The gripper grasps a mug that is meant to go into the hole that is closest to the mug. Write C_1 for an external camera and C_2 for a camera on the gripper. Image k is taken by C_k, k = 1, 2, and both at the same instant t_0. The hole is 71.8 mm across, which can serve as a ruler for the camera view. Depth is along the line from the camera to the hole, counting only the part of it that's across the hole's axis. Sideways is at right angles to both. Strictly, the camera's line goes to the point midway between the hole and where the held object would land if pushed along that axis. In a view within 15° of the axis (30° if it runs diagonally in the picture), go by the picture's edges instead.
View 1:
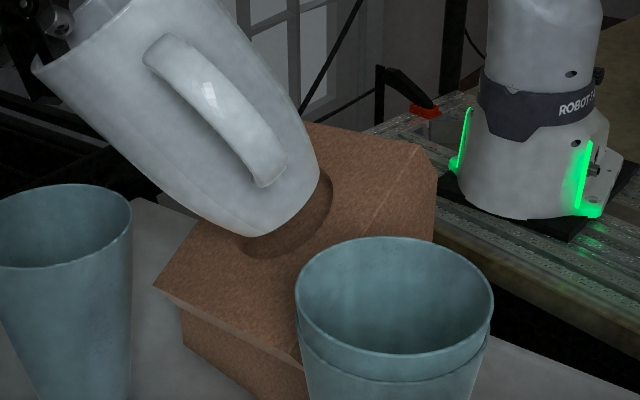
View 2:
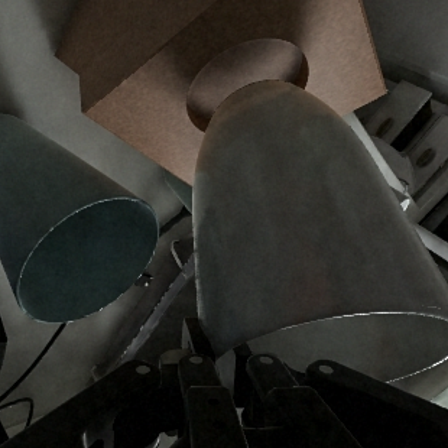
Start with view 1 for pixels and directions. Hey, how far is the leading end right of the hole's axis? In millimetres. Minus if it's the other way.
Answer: 3
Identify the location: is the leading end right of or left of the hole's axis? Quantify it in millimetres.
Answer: 3 mm right
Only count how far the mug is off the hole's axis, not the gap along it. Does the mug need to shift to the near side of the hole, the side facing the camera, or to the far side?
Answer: far
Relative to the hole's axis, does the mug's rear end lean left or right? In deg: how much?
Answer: 1 degree left
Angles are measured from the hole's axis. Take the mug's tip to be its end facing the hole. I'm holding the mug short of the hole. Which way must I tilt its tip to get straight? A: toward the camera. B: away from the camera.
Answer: B
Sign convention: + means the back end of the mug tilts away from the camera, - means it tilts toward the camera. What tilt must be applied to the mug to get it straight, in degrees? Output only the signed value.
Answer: -13
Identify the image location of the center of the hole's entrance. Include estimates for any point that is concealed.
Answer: [281, 209]
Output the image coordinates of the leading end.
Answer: [278, 198]
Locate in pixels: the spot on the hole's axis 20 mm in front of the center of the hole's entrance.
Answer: [264, 190]
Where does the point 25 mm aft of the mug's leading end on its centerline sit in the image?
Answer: [252, 169]
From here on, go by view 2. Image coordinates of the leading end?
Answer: [258, 128]
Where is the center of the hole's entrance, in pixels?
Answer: [245, 95]
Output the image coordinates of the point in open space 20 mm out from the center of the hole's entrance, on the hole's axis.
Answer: [253, 121]
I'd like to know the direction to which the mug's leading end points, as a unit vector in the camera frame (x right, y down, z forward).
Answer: [-0.04, -0.84, 0.53]
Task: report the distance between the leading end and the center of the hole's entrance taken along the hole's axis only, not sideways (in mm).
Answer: 18
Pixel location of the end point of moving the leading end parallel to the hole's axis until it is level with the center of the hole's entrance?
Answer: [251, 106]
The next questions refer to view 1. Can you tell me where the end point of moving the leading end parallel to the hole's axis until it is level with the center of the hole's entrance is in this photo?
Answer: [292, 214]
